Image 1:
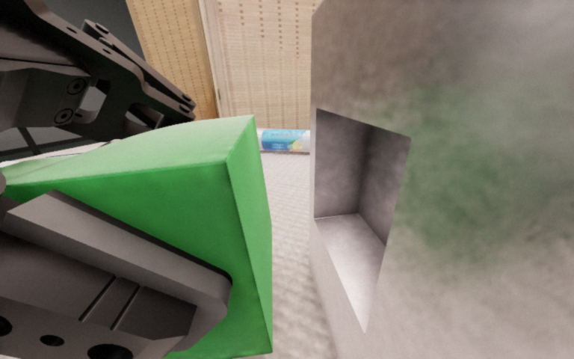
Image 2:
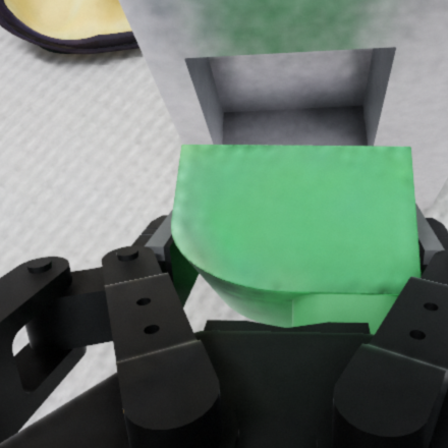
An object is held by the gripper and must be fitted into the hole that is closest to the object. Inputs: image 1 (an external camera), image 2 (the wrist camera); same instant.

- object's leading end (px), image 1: [261, 210]
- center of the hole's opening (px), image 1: [336, 200]
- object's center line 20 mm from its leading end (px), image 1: [209, 217]
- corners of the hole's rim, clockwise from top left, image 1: [316, 107], [411, 137], [364, 335], [313, 218]
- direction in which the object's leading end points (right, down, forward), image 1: [0.99, -0.12, 0.03]
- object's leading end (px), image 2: [297, 192]
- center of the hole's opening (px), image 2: [293, 118]
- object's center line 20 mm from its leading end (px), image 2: [295, 249]
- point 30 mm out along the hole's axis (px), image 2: [296, 192]
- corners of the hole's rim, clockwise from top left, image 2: [184, 58], [396, 47], [370, 160], [221, 167]
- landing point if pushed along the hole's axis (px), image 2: [293, 120]
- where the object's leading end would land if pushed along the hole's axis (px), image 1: [336, 202]
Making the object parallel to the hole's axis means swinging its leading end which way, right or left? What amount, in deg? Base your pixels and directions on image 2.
3.8° left
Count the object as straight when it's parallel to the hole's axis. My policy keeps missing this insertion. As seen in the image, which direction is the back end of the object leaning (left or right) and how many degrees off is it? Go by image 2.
Left, 3.8 degrees
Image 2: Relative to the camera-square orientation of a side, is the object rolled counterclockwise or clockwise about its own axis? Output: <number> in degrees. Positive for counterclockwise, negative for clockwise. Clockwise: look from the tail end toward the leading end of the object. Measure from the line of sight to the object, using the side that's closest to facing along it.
1.7
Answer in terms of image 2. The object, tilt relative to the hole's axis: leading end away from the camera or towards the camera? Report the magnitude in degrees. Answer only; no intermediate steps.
3.2° towards
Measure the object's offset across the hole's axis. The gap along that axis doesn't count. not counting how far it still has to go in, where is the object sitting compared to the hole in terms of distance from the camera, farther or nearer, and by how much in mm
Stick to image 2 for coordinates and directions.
farther, 1.0 mm
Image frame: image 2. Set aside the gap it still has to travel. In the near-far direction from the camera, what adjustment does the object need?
Move it nearer the camera.
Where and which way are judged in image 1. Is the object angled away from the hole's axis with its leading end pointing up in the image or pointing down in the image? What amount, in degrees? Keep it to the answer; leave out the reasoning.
0.6° up
